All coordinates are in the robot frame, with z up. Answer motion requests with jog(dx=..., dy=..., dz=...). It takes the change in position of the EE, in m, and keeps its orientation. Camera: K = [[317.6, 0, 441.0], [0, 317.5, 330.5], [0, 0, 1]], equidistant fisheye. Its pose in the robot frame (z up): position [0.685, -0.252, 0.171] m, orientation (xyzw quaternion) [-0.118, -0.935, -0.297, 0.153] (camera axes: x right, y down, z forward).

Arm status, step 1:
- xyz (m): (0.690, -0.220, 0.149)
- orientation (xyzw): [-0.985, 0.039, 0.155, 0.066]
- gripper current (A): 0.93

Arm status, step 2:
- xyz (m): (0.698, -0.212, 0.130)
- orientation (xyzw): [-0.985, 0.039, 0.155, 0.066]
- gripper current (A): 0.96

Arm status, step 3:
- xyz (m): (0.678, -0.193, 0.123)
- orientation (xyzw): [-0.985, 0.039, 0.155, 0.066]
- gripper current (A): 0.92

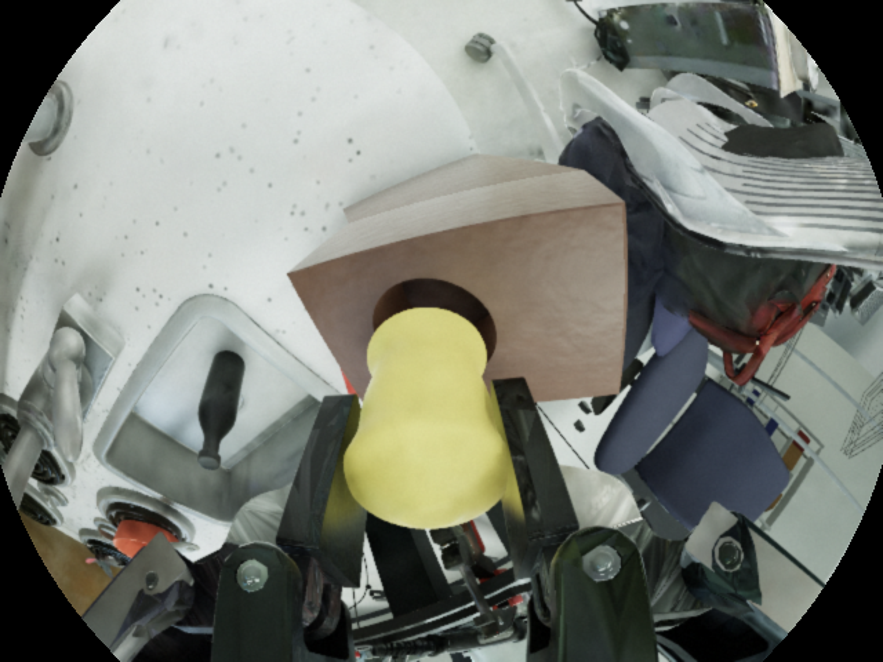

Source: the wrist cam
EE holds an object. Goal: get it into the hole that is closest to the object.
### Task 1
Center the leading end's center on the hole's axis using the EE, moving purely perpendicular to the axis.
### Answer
jog(dx=-0.001, dy=-0.005, dz=0.001)
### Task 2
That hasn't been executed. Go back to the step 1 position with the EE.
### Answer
jog(dx=0.012, dy=-0.027, dz=0.026)
